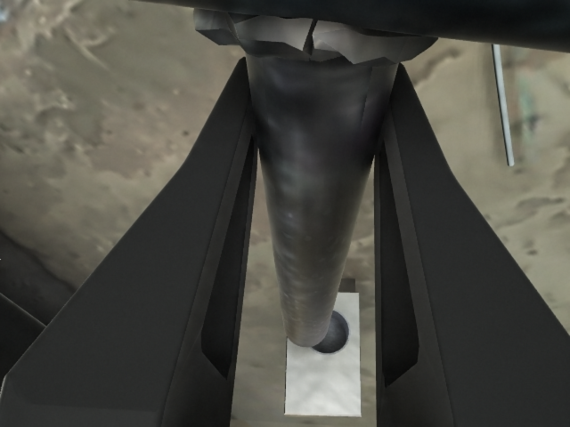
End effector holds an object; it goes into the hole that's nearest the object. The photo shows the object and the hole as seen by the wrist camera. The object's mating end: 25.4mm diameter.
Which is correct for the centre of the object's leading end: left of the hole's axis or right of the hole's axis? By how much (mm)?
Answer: Left, 12.4 mm
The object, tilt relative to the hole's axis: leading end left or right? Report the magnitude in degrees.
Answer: 0°
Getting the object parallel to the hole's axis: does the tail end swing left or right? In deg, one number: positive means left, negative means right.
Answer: 0
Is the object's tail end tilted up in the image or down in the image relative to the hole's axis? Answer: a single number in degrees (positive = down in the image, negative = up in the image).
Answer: 1
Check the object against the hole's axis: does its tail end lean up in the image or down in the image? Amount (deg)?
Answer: Down, 1°
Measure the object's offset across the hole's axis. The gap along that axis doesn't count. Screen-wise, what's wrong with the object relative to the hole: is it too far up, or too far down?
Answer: It's too far up on the screen.
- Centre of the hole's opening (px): [326, 331]
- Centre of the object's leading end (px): [305, 324]
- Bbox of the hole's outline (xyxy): [304, 309, 348, 353]
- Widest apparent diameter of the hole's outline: 45 px
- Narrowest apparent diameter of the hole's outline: 43 px
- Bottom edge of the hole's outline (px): [327, 353]
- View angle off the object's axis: 10°
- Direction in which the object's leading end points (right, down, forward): [0.02, 0.36, 0.93]
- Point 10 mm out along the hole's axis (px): [327, 327]
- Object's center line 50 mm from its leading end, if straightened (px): [306, 304]
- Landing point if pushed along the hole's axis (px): [305, 329]
